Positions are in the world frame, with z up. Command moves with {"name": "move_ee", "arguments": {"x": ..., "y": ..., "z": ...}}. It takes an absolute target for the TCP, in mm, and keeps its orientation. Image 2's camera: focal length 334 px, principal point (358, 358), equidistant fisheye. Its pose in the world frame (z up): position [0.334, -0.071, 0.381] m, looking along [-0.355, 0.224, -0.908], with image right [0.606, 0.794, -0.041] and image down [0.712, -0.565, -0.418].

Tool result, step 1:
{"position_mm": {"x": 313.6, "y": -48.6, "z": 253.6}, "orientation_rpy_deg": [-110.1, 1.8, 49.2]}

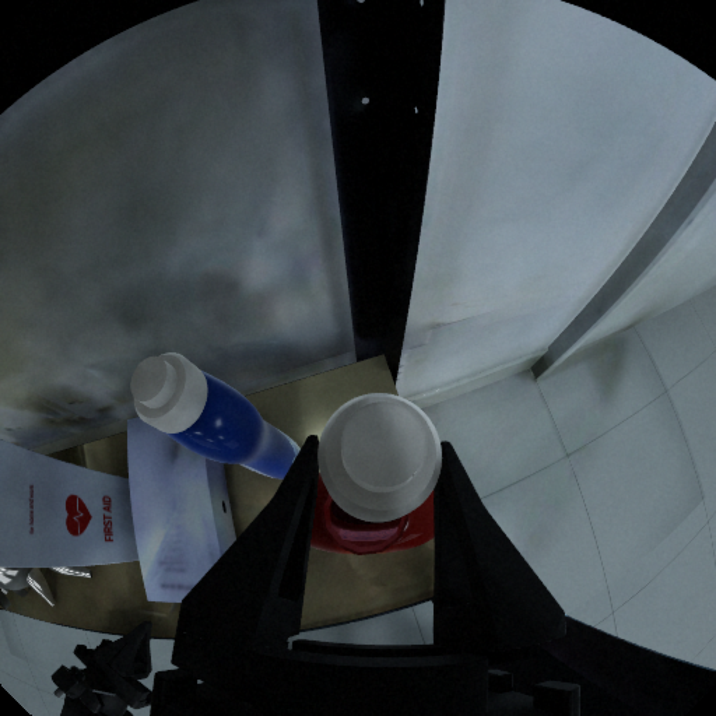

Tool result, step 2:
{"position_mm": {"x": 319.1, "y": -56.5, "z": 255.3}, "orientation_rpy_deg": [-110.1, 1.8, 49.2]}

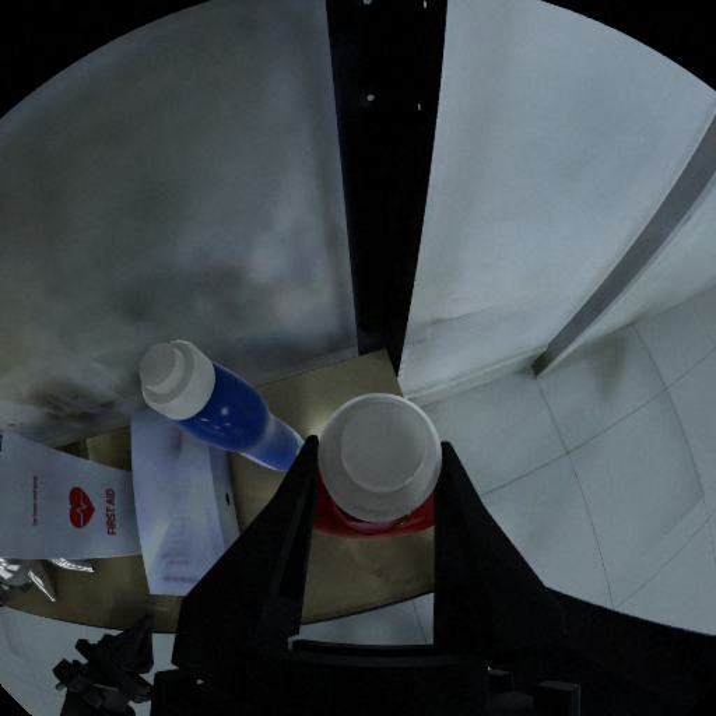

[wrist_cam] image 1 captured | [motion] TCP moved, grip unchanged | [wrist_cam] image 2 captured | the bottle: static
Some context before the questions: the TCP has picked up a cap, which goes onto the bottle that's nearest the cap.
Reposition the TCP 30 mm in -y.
{"name": "move_ee", "arguments": {"x": 319.1, "y": -86.5, "z": 255.3}}
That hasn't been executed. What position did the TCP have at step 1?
{"x": 313.6, "y": -48.6, "z": 253.6}
